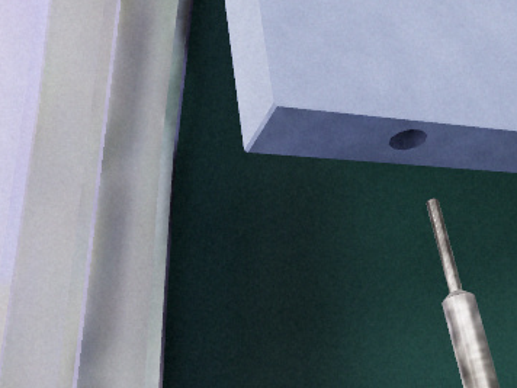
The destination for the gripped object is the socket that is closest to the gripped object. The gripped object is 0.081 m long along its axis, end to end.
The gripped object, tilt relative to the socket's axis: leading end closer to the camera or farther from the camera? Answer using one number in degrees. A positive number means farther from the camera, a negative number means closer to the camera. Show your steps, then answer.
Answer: If it were straight, the gripped object would be seen about 65° from end-on
It's seen about 70° from end-on
Its back end leans 70 - 65 = 5° farther from the camera, so its leading end points closer to the camera
So: -5

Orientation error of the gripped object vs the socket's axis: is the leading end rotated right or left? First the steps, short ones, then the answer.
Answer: Leading end at (431, 199)
30 mm back along its center line: (474, 359)
If it were straight, that would be at (468, 357)
The difference has a component of 5.8 px right
At about 5.9 px/mm, that's 5.8 / 5.9 = 1.0 mm
Its back end leans asin(1.0 / 30) = 2° that way, so its leading end points left
So: Left

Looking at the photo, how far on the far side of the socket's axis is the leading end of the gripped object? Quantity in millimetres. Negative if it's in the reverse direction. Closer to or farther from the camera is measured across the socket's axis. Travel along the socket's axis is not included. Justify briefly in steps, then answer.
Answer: Leading end at (431, 199), socket at (408, 139)
Gap along the axis ≈ 15.9 mm
Pushed straight in, it lands at (414, 126)
Its miss has a component of 11.9 px closer to the camera
Scale that way ≈ 2.55 px/mm
Offset = 11.9 / 2.55 = 4.7 mm
So: -4.7
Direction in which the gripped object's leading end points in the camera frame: [-0.24, -0.90, 0.37]
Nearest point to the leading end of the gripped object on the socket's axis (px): (424, 212)
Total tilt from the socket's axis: 6°
